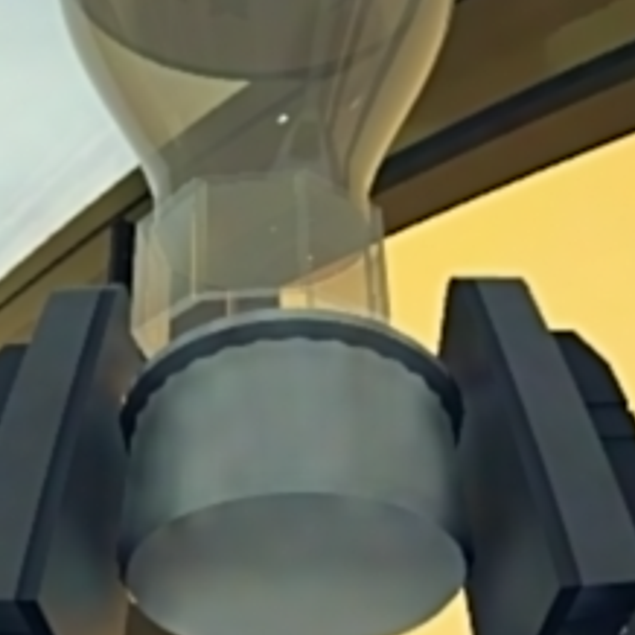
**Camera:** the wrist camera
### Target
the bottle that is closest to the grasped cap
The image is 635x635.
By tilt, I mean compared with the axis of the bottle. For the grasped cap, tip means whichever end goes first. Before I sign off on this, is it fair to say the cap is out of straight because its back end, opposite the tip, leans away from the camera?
No

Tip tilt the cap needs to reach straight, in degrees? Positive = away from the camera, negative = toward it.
-24°

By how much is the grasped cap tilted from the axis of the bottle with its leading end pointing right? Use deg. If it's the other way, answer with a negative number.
0

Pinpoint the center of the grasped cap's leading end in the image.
(292,439)

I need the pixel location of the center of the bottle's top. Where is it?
(264,345)

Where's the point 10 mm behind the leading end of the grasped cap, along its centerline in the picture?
(294,528)

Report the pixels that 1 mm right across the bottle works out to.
10.1

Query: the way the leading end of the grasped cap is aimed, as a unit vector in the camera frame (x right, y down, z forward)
[0.00, -0.78, 0.63]

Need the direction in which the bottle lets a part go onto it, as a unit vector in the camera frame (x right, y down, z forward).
[-0.01, -0.97, 0.26]

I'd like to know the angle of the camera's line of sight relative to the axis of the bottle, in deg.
67°

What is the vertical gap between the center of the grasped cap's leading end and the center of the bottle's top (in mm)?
9.9 mm

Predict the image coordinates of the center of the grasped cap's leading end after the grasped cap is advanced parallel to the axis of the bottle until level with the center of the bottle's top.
(289,344)
